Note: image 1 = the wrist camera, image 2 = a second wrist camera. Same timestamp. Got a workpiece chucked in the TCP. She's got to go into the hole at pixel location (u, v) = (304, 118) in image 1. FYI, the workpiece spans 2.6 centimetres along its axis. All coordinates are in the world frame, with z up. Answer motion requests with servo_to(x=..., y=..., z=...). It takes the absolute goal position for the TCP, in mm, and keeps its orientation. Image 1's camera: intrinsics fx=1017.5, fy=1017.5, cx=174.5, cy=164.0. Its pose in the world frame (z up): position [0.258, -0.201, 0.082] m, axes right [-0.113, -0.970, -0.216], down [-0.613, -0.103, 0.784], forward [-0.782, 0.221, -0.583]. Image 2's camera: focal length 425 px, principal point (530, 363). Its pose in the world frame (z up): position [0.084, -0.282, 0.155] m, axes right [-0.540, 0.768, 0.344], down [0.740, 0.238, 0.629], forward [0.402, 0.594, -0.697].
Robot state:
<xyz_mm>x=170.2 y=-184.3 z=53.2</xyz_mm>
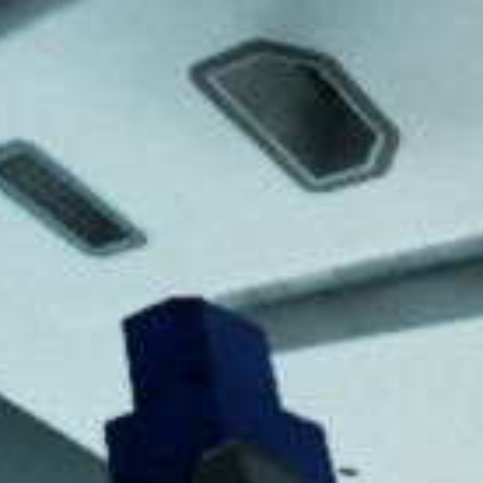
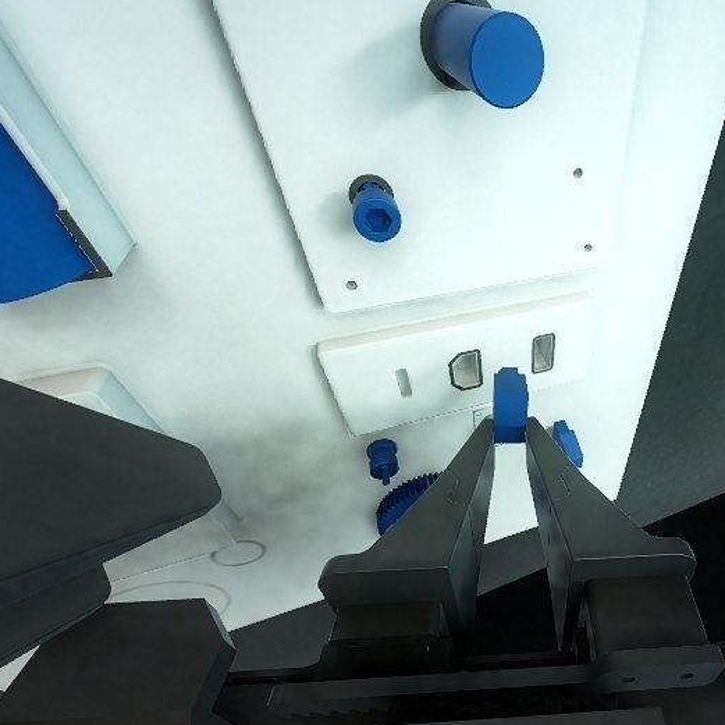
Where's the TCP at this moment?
x=170.2 y=-184.3 z=53.2
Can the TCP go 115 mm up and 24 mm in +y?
servo_to(x=170.2, y=-160.3, z=168.2)
